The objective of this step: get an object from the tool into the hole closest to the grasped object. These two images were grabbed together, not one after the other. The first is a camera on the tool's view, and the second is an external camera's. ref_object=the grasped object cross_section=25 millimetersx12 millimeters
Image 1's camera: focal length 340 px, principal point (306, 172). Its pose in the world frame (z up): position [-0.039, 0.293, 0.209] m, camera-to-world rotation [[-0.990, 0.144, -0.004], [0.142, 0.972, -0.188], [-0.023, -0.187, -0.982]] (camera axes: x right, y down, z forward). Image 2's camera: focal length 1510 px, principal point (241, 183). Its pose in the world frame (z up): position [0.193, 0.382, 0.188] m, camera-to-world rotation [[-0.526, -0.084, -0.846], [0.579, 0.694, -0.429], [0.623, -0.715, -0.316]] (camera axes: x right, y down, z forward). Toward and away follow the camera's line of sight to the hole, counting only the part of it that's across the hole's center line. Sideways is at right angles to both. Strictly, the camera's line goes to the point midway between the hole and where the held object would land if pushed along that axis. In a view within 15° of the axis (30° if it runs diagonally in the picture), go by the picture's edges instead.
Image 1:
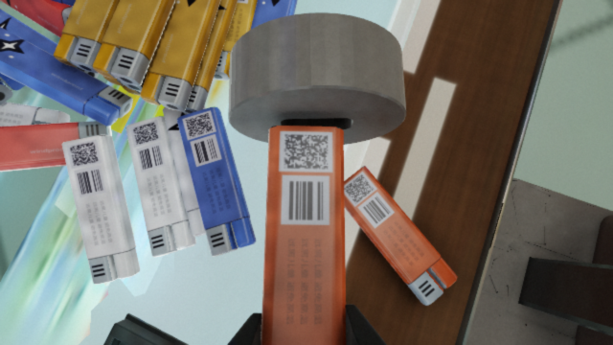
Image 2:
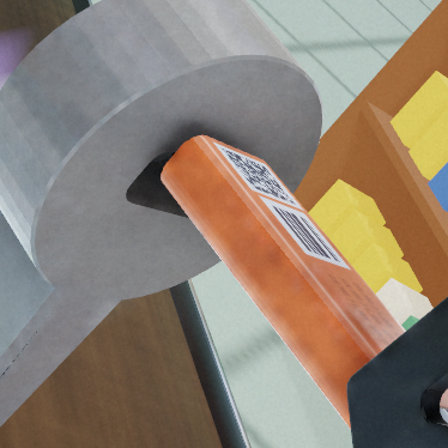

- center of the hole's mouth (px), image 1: (316, 124)
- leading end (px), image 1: (306, 131)
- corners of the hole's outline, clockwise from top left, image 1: (279, 119), (354, 117), (350, 129), (282, 130)
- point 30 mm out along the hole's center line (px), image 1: (318, 205)
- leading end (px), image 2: (213, 169)
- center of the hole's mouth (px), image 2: (183, 186)
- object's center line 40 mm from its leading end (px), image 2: (332, 318)
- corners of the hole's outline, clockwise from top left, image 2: (161, 148), (246, 174), (204, 222), (118, 199)
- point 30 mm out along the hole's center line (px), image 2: (264, 299)
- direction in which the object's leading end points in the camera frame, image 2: [-0.52, -0.64, 0.57]
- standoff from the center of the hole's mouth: 5.4 mm
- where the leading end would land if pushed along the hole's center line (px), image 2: (199, 150)
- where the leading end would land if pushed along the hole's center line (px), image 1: (305, 116)

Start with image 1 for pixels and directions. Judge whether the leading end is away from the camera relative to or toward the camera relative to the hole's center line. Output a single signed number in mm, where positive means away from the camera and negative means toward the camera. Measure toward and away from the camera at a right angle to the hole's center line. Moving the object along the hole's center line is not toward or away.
-8.6

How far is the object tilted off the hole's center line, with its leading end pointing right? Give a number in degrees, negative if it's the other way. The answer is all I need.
1

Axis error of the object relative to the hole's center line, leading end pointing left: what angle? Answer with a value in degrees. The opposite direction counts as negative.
-1

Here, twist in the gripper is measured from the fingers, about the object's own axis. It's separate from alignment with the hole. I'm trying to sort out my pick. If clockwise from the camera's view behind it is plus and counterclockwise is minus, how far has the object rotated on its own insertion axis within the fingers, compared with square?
2°

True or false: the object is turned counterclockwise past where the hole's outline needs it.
False

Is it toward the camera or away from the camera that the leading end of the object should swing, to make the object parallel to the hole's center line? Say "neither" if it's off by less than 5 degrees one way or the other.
neither

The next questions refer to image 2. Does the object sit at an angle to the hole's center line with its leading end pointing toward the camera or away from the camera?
away

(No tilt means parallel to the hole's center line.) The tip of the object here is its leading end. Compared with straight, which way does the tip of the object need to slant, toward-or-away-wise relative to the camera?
Toward the camera
